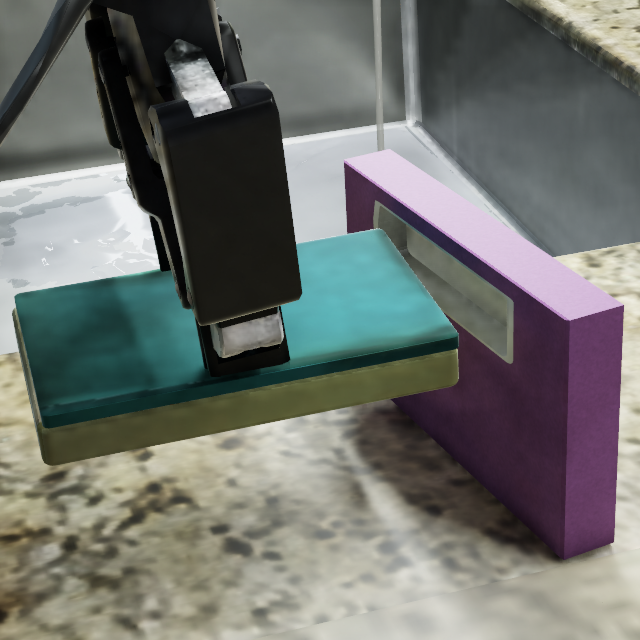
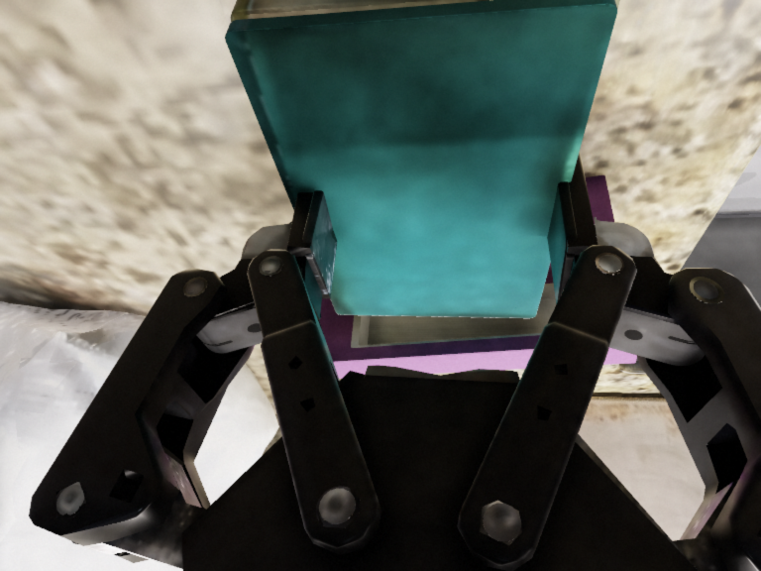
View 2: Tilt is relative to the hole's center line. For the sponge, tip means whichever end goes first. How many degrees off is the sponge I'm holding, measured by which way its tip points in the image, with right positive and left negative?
-10.4°

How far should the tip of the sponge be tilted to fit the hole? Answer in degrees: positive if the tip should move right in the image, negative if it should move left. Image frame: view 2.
+10.4°

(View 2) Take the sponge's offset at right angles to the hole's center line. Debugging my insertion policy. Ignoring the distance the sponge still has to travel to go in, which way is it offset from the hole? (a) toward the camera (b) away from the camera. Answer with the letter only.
b

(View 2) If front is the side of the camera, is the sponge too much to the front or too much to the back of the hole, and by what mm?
Too much to the back, 4.9 mm.

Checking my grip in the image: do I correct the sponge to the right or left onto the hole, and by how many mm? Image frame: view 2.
Right, 3.8 mm

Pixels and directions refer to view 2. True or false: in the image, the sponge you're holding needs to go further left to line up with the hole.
False

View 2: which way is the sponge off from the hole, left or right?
left
